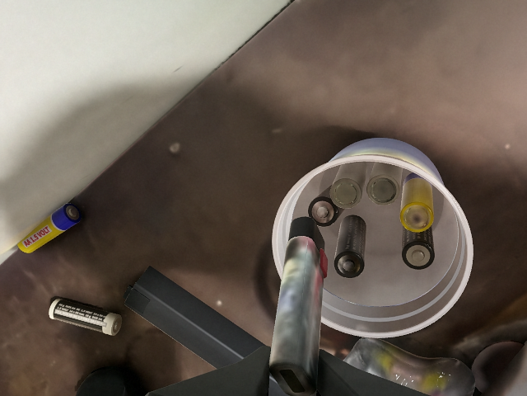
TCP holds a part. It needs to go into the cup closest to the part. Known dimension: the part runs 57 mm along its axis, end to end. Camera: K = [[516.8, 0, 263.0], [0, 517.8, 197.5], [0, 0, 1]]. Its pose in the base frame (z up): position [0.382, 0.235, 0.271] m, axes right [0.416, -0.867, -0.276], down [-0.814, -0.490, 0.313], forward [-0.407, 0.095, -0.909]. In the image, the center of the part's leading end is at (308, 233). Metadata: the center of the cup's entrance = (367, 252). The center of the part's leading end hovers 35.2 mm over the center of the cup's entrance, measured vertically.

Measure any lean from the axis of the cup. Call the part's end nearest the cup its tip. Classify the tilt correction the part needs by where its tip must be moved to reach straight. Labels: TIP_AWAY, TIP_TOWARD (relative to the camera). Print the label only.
TIP_AWAY
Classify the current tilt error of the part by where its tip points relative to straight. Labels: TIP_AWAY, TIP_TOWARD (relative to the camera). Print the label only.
TIP_TOWARD
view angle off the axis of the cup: 25 degrees
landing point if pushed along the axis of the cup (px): (325, 200)
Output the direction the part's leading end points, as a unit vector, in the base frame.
[0.26, 0.26, -0.93]
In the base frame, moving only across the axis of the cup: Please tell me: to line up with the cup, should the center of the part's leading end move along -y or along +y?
-y
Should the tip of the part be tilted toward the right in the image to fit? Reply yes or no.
yes
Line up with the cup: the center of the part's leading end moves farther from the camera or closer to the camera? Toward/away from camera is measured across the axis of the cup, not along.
farther
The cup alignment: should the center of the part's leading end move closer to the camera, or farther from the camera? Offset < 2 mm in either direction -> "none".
farther
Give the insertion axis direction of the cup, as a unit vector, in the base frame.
[0.00, 0.00, -1.00]
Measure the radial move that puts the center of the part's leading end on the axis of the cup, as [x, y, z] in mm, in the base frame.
[-10.7, -25.4, 0.0]
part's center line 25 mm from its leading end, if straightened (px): (291, 263)
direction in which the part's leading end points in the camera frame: [0.14, -0.63, 0.76]
